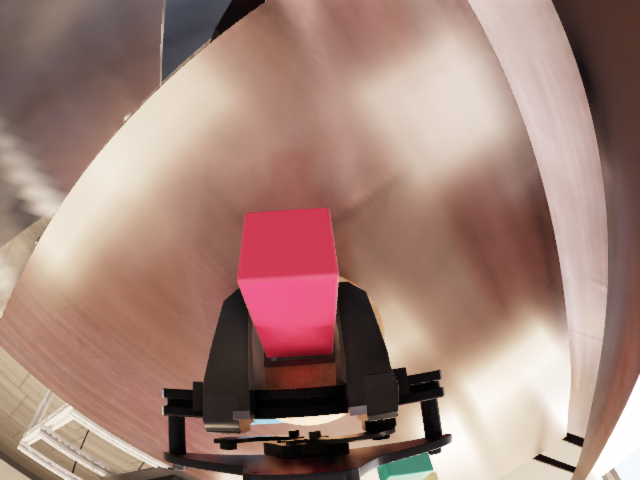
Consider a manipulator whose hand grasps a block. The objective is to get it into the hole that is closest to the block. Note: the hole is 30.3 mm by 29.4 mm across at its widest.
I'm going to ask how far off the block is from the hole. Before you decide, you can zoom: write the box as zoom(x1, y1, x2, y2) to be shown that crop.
zoom(180, 220, 390, 430)
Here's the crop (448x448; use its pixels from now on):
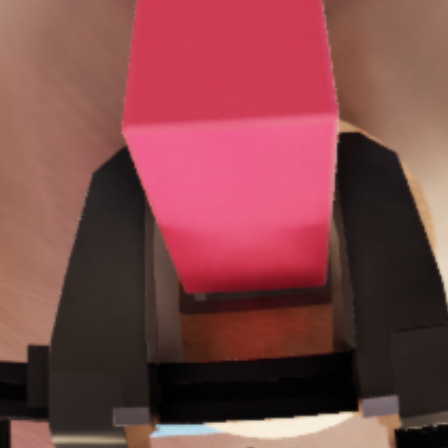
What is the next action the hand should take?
Tilt the block's tail end 5° away from the camera, pivoting on its leading end. Shift the block 2 mm right. Then slide it straight in.
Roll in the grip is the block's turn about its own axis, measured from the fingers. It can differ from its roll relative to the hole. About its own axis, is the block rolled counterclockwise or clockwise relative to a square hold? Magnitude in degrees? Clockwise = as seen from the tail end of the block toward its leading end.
0°
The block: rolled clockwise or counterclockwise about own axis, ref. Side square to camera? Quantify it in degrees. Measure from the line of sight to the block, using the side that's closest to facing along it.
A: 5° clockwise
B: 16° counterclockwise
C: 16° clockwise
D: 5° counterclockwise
A
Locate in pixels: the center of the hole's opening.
x=262, y=236
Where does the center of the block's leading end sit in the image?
x=252, y=232
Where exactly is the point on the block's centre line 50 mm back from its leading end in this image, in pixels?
x=232, y=88
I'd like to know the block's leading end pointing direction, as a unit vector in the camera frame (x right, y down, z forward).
[0.00, 0.67, 0.75]
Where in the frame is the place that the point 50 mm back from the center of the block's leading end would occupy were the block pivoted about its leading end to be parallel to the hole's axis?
x=226, y=67
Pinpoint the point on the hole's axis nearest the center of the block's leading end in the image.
x=261, y=229
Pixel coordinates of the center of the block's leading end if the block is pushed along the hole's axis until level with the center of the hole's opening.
x=253, y=239
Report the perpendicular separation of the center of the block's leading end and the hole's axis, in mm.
2 mm
